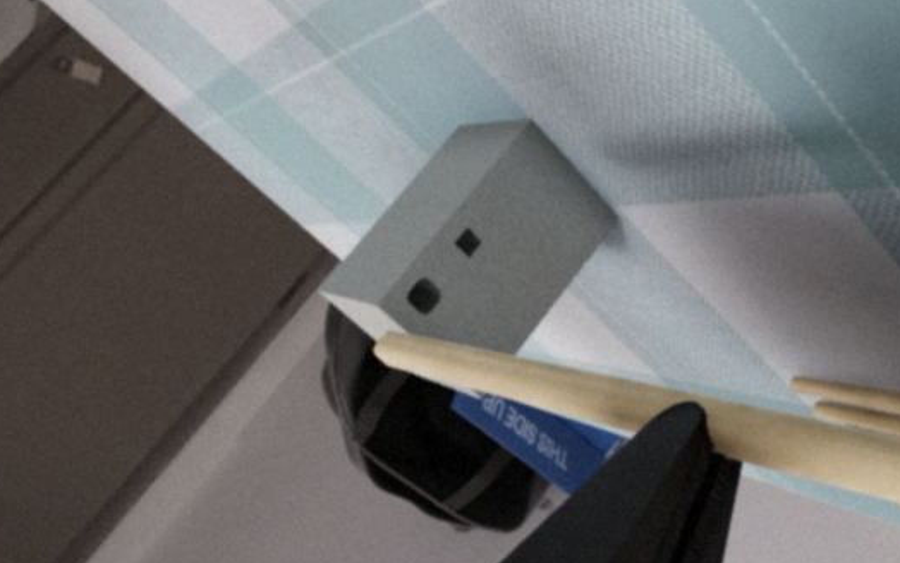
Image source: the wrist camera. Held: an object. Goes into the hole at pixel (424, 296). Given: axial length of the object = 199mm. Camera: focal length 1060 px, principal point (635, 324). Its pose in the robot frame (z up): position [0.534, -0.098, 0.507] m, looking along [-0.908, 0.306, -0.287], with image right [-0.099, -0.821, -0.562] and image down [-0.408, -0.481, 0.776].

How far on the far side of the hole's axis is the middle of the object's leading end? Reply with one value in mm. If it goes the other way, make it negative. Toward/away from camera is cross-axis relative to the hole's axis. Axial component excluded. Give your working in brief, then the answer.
Leading end at (390, 348), hole at (424, 296)
Gap along the axis ≈ 25.9 mm
Pushed straight in, it lands at (341, 331)
Its miss has a component of 70.3 px to the near side
Scale that way ≈ 4.61 px/mm
Offset = 70.3 / 4.61 = 15.2 mm
Answer: -15.2
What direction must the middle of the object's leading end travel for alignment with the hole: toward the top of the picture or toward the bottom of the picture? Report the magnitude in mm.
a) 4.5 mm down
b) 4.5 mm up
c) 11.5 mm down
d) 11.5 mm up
d
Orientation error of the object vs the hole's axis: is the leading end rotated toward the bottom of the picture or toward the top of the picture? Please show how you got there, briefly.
Leading end at (390, 348)
50 mm back along its center line: (516, 378)
If it were straight, that would be at (523, 393)
The difference has a component of 12.6 px toward the top of the picture
At about 7.02 px/mm, that's 12.6 / 7.02 = 1.8 mm
Its rear end leans asin(1.8 / 50) = 2° that way, so its leading end points toward the bottom of the picture
Answer: Down
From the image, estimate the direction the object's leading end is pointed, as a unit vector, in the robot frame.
[-0.67, 0.74, 0.02]
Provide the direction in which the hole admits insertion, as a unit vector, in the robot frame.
[-0.64, 0.77, 0.00]
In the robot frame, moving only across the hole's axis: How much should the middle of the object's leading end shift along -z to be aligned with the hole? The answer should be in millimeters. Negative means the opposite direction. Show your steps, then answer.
Move toward the bottom of the picture ≈ -11.5 mm, along [-0.32, -0.26, 0.91]
Move to the far side ≈ 15.2 mm, along [-0.70, -0.58, -0.42]
z: -11.5 × 0.91 + 15.2 × -0.42 = -16.8 mm
Answer: 16.8
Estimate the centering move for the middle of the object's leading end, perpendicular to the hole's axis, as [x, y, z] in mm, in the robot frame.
[-7.0, -5.8, -16.8]
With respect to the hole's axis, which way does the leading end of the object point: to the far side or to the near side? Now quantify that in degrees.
2° to the far side
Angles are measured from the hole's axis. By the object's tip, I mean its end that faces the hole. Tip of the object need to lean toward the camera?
Yes
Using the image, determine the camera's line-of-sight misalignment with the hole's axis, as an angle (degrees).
24
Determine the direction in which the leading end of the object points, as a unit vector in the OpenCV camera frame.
[-0.55, -0.07, 0.83]
